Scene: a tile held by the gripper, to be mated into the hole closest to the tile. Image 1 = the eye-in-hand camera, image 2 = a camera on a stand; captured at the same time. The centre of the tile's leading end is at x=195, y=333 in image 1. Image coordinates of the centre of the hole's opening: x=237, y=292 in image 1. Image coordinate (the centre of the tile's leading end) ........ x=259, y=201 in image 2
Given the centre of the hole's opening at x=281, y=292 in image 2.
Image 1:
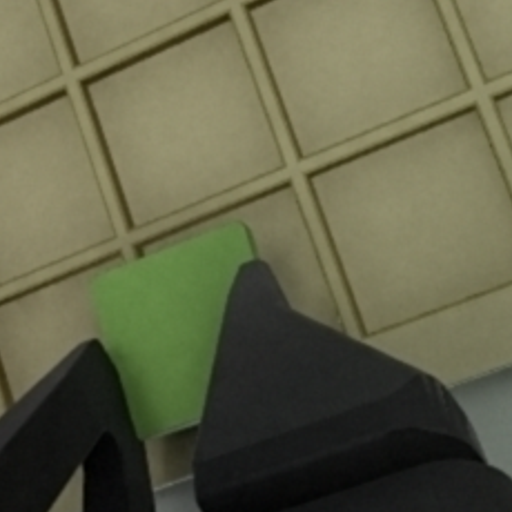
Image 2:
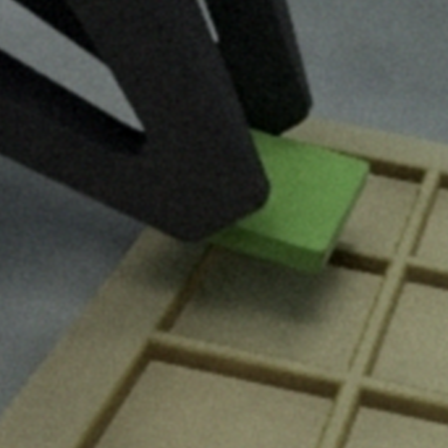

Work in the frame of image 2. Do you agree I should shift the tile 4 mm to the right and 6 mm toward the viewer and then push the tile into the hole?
Not yet. Tilt the tile's rear end 6 deg to the left, pivoting on its leading end. Then make that move, and slide it straight in.
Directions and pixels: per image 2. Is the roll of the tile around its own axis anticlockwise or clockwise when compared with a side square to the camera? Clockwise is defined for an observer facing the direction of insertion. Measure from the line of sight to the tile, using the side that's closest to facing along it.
Clockwise
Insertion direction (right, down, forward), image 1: [0.31, 0.06, 0.95]
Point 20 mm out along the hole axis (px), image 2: x=287, y=170
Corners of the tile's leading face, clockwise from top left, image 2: x=207, y=135, x=367, y=184, x=319, y=276, x=137, y=220
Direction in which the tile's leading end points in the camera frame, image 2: [-0.23, 0.76, 0.60]
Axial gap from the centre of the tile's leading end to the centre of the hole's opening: 11 mm
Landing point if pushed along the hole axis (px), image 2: x=257, y=265
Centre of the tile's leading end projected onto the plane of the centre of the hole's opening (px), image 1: x=218, y=335
